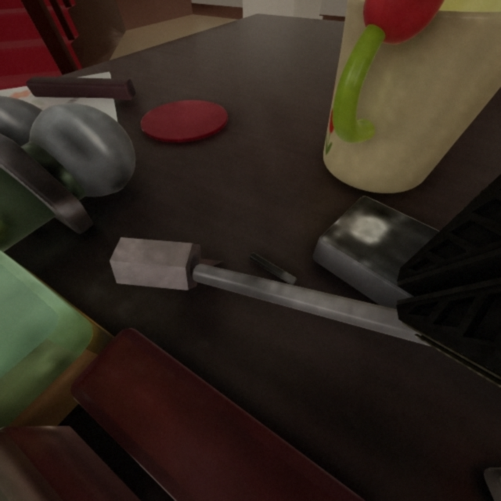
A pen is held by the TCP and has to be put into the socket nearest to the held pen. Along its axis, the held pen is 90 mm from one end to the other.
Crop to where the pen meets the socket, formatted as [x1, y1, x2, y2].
[140, 220, 270, 350]
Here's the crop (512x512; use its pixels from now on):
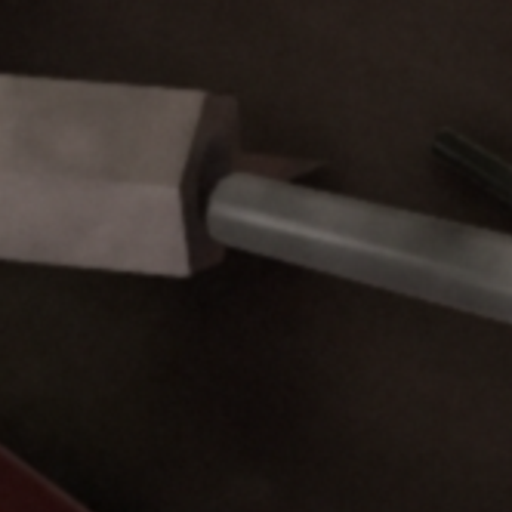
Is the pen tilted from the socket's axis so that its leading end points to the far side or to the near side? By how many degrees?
19 deg to the far side
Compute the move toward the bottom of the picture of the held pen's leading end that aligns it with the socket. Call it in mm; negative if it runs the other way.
-2.1
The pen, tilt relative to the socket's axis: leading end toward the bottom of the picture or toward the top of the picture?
Up
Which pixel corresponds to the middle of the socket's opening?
(214, 181)
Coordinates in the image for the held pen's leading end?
(225, 206)
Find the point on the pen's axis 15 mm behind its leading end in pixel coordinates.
(375, 244)
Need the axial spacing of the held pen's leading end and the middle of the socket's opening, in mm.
1.8
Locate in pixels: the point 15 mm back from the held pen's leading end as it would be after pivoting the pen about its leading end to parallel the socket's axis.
(394, 222)
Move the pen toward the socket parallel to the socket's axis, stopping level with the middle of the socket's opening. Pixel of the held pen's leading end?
(206, 204)
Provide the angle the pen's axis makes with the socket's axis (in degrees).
20
